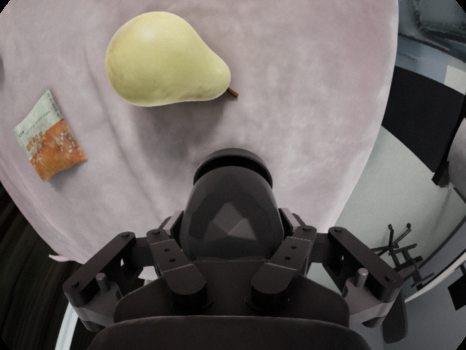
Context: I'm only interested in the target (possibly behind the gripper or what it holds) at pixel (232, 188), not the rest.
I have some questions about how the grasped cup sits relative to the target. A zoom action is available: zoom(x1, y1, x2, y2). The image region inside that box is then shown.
zoom(130, 140, 330, 340)
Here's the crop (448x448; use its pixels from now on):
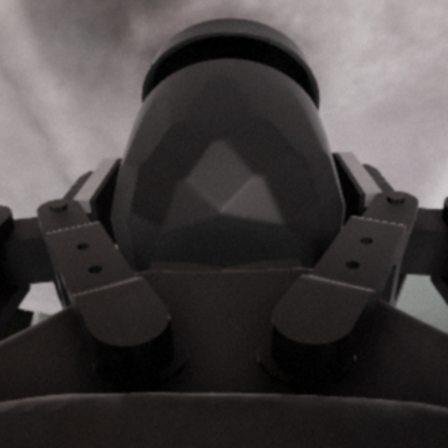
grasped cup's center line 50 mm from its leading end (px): [228, 238]
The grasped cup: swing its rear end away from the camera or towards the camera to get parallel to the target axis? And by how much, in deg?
away, 15°
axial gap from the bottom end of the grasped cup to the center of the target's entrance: 34.8 mm
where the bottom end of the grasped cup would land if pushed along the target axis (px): [230, 93]
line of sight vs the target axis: 42°
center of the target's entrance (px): [230, 108]
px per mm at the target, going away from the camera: 1.6
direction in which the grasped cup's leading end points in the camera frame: [0.00, -0.38, 0.92]
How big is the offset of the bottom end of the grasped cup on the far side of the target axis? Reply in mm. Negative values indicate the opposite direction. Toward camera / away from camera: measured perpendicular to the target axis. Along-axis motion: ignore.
-9.0
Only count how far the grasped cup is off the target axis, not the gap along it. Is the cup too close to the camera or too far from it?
Too close
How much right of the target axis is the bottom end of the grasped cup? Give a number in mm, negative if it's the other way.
-0.3
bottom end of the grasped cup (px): [228, 150]
